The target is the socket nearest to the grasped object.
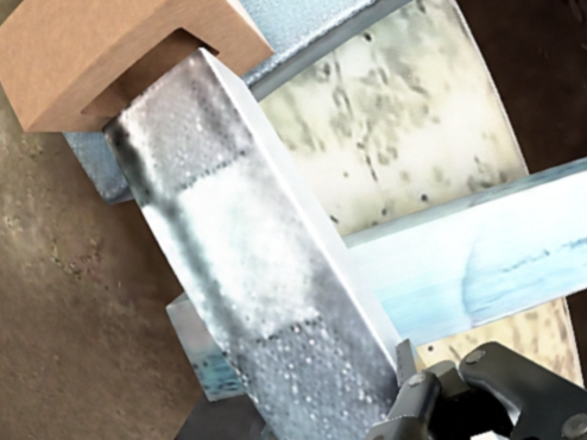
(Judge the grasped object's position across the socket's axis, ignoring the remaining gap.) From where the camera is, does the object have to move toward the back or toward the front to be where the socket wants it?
front
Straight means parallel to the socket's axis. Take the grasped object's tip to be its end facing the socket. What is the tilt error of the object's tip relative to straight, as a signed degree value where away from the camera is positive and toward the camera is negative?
+10°
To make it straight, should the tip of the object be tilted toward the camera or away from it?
The tip should be tilted 10° toward the camera.
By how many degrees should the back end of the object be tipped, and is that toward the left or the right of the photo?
3°, toward the right.
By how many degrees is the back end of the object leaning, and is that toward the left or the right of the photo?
3°, toward the left.
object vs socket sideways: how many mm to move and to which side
3 mm, left
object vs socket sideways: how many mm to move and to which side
3 mm, left
